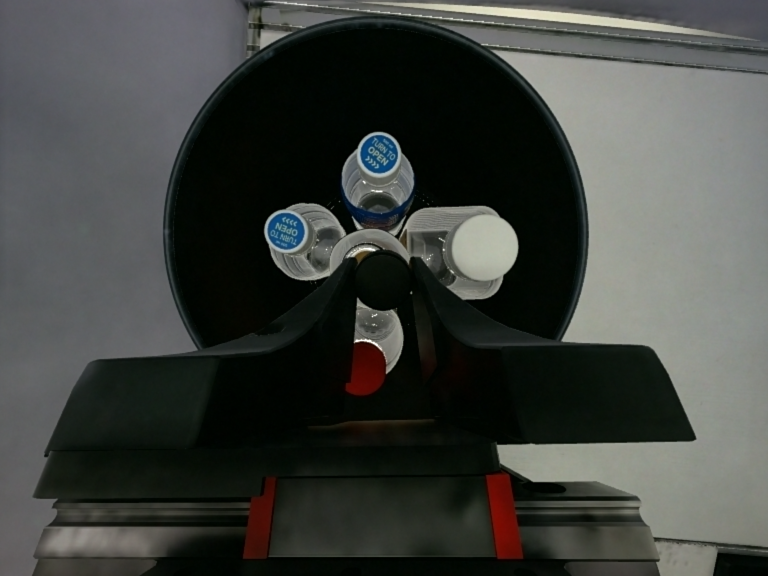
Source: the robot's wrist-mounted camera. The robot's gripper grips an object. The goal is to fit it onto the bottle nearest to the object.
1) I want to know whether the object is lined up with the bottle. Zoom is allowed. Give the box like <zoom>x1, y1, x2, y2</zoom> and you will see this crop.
<zoom>320, 180, 480, 340</zoom>
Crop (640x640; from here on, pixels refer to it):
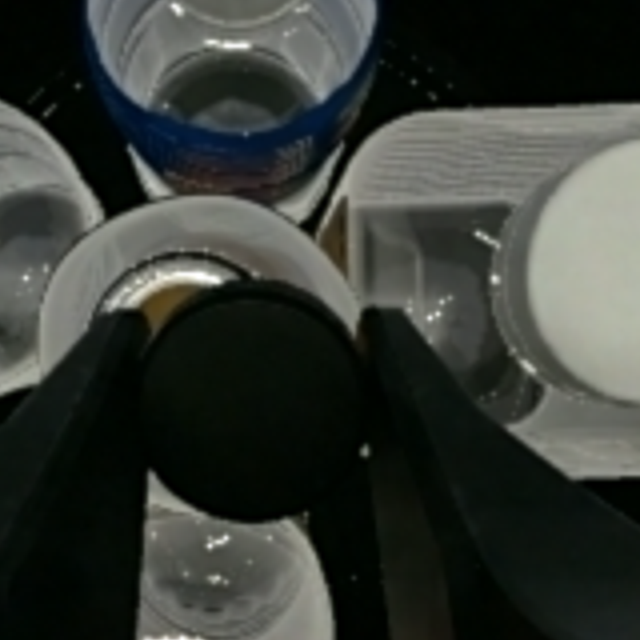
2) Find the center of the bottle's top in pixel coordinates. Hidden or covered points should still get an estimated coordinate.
[180, 354]
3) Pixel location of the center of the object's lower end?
[252, 391]
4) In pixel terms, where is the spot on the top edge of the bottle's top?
[179, 264]
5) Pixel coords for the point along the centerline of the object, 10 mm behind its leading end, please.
[250, 409]
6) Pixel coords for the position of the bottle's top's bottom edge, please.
[180, 443]
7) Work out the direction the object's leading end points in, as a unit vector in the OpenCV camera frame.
[0.02, -0.26, 0.96]
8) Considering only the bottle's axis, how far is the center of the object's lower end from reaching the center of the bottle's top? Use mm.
Can't tell exactly from nearly end-on: about 1 to 17 mm. A side view would help.
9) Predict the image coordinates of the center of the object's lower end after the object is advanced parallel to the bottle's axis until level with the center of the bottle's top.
[253, 388]
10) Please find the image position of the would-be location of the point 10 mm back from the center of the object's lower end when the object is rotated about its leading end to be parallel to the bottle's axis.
[252, 394]
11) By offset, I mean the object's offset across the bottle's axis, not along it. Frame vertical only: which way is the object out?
Toward the bottom
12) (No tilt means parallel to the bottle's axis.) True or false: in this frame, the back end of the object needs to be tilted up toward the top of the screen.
True
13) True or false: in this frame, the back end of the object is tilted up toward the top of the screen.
False
